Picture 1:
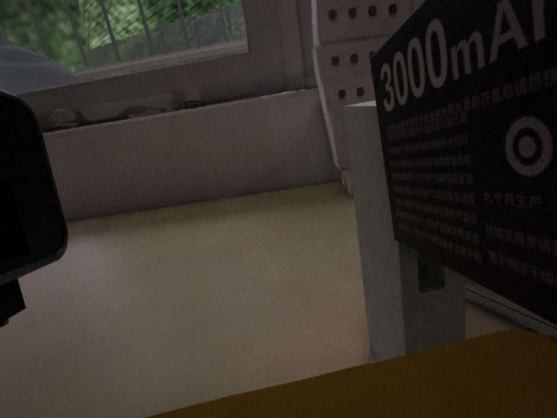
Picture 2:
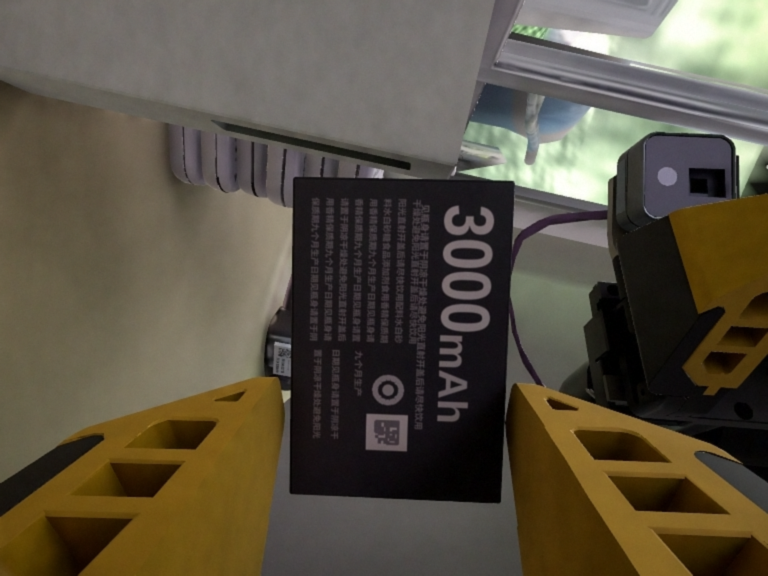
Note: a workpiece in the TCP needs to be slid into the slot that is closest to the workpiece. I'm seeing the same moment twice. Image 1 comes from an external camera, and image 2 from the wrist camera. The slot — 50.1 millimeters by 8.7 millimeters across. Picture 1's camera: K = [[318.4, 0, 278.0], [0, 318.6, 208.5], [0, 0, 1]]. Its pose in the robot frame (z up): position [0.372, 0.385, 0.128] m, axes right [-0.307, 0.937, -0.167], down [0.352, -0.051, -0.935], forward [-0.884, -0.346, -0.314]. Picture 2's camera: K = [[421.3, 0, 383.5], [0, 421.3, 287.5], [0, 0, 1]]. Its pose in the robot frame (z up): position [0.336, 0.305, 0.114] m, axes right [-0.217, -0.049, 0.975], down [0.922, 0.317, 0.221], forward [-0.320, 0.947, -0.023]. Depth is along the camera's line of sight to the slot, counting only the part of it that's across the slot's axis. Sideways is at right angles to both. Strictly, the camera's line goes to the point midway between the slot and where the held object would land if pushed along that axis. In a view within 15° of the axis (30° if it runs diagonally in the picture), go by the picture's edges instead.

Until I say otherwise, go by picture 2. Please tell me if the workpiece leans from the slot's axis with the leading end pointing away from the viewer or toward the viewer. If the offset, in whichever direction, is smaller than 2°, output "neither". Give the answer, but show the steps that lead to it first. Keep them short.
If it were straight, the workpiece would be seen about 80° from end-on
It's seen about 79° from end-on
Its rear end leans 80 - 79 = 1° toward the viewer, so its leading end points away from the viewer
So: neither

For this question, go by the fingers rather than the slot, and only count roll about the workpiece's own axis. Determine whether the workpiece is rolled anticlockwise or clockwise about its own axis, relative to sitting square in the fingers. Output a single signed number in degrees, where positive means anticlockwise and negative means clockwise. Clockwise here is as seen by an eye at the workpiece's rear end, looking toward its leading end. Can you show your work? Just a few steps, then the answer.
Across its leading end, its midline runs from x=295, y=178 to x=512, y=182
Square in the fingers, that would run from x=295, y=178 to x=512, y=182
So it's rolled about 0°
So: 0

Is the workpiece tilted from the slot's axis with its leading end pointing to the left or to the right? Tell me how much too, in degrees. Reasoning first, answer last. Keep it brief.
Leading end at x=403, y=180
50 mm back along its center line: x=396, y=403
If it were straight, that would be at x=354, y=396
The difference has a component of 41.3 px to the right
At about 4.33 px/mm, that's 41.3 / 4.33 = 9.5 mm
Its rear end leans asin(9.5 / 50) = 11° that way, so its leading end points to the left
So: left, 11°

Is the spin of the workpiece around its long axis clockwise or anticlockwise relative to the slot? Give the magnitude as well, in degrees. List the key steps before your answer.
Across its leading end, its midline runs from x=295, y=178 to x=512, y=182
Matched to the slot, that would run from x=296, y=178 to x=512, y=182
So it's rolled about 1° clockwise
So: clockwise, 1°

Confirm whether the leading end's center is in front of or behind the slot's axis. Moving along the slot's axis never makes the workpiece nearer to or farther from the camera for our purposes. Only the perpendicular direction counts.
in front
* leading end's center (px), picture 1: x=393, y=150
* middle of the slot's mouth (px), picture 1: x=429, y=220
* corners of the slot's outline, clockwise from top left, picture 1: x=412, y=140, x=442, y=134, x=444, y=288, x=419, y=293
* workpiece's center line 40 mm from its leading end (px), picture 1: x=511, y=131
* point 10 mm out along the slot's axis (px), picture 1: x=449, y=232
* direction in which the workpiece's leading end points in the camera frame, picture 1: [-0.04, -0.12, 0.99]
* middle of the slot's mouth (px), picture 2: x=312, y=145
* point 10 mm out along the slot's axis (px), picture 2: x=304, y=185
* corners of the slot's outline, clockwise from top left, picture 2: x=208, y=119, x=410, y=162, x=410, y=170, x=224, y=130
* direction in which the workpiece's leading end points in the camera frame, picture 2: [0.03, -1.00, -0.06]
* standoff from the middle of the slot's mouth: 5.8 mm
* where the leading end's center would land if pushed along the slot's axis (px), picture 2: x=408, y=153
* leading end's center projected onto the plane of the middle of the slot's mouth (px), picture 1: x=384, y=147
